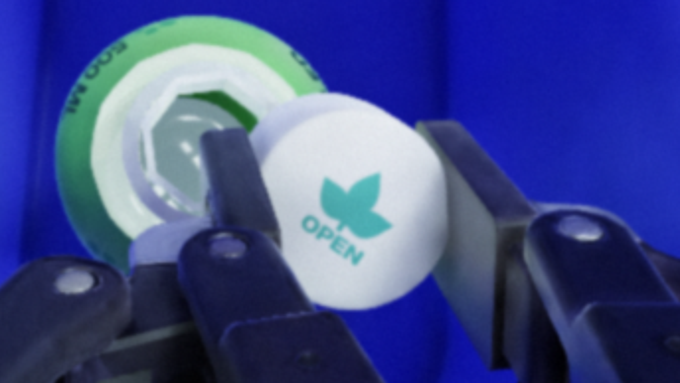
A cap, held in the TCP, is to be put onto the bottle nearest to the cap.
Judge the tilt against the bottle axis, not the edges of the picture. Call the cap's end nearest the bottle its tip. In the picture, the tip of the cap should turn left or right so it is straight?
right

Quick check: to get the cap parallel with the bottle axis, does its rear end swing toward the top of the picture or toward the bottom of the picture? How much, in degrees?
12° up

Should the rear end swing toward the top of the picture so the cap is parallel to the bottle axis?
Yes

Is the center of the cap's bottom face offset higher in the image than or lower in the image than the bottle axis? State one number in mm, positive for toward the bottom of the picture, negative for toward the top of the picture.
7.5

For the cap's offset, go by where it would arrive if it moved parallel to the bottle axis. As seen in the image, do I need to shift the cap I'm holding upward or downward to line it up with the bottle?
upward

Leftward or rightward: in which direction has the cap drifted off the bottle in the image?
Rightward

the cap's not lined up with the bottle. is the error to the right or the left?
to the right

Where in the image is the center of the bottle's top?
[211, 139]

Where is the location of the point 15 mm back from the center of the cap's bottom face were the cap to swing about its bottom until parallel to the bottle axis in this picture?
[340, 180]

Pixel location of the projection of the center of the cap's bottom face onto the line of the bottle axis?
[212, 137]
